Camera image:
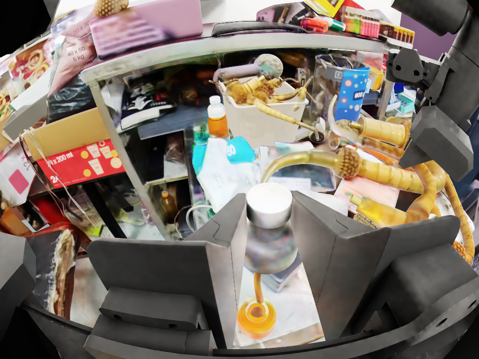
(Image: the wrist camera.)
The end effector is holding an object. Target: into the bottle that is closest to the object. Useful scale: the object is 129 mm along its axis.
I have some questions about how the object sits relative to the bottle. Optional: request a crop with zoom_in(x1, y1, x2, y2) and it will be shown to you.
zoom_in(210, 259, 310, 359)
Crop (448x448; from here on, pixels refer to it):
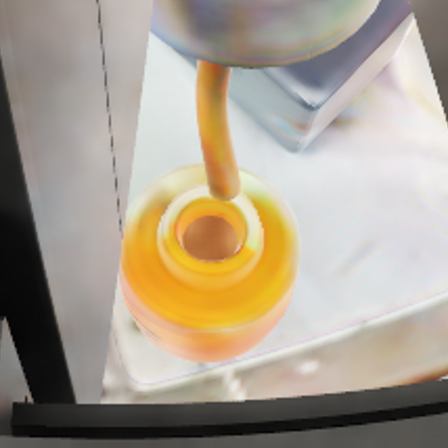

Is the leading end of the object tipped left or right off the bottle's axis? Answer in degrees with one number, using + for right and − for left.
0

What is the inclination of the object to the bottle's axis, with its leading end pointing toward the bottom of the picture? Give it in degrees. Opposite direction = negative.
8

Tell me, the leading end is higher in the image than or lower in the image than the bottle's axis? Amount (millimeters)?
7 mm higher

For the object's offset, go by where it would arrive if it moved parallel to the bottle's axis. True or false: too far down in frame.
False
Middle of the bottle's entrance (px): (211, 228)
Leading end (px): (224, 188)
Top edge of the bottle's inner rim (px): (210, 195)
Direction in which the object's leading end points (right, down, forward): [0.05, 0.80, 0.60]
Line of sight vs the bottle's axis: 11 degrees

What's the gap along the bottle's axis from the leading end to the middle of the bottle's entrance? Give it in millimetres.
Can't tell exactly when looking along the axis: roughly 0 to 15 mm. A side view would help.
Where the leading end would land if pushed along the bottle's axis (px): (223, 195)
